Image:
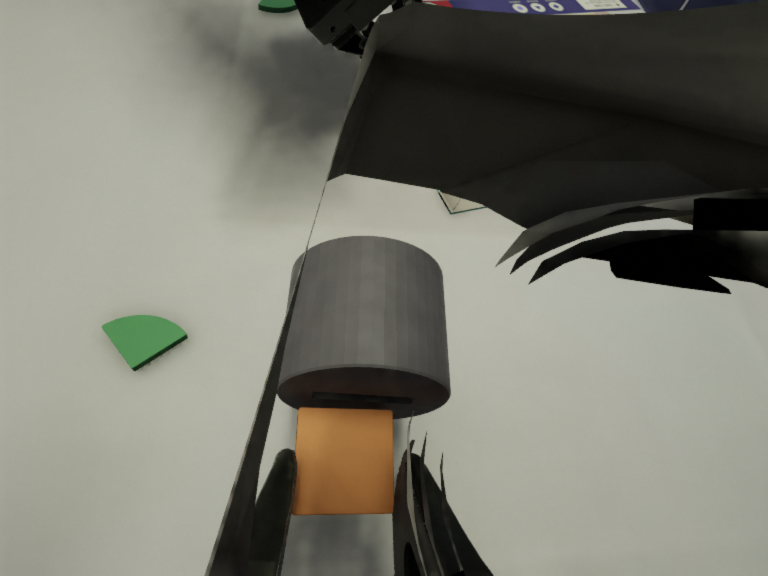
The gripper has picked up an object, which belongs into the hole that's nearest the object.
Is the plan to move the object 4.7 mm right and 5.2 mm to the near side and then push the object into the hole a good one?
No. Swing the object's tail end 6.1° to the near side, pivoting on its leading end. Turn it 2.5° counterclockwise, as seen from its tail end. Then make that move, and push it straight in.

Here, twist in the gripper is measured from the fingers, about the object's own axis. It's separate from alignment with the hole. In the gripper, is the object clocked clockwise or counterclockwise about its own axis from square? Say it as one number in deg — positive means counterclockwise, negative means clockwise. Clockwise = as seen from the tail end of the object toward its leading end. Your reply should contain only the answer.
-1.7
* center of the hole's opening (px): (363, 398)
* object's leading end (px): (345, 409)
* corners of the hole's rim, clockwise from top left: (312, 391), (415, 397), (411, 404), (311, 398)
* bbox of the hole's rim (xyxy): [311, 391, 415, 404]
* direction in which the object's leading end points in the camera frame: [-0.01, -0.91, 0.42]
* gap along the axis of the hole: 1.8 mm
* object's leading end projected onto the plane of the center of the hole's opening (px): (346, 403)
